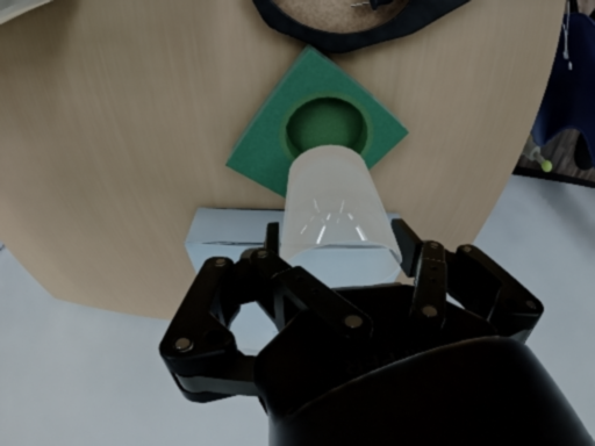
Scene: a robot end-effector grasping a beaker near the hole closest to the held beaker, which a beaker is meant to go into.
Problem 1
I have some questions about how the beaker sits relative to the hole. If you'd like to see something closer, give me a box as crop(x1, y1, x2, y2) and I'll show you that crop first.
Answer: crop(190, 0, 480, 290)
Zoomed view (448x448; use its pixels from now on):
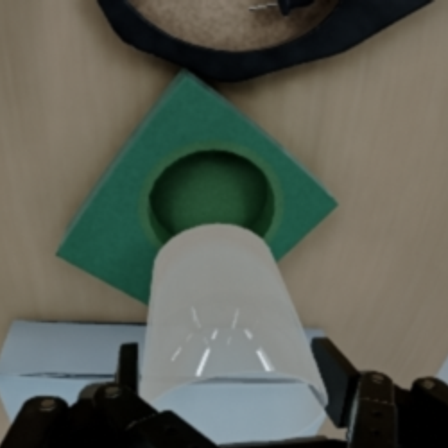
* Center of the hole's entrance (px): (212, 210)
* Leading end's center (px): (213, 271)
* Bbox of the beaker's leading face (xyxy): [152, 223, 273, 310]
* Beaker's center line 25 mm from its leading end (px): (219, 309)
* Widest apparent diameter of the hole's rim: 128 px
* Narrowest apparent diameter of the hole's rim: 113 px
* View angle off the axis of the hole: 27°
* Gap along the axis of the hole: 24.5 mm
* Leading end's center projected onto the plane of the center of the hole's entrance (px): (209, 245)
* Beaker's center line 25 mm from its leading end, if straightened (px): (218, 303)
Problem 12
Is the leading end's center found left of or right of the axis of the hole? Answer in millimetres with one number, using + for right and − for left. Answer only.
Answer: -4.9
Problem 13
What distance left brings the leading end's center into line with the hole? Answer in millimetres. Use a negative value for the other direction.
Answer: -4.9
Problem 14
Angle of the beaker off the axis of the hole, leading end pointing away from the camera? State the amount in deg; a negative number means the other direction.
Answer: -10
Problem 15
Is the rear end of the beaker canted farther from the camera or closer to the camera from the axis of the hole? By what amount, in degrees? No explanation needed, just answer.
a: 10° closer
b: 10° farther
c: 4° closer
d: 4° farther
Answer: b
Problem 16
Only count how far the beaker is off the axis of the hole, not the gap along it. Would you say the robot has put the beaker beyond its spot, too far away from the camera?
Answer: Yes
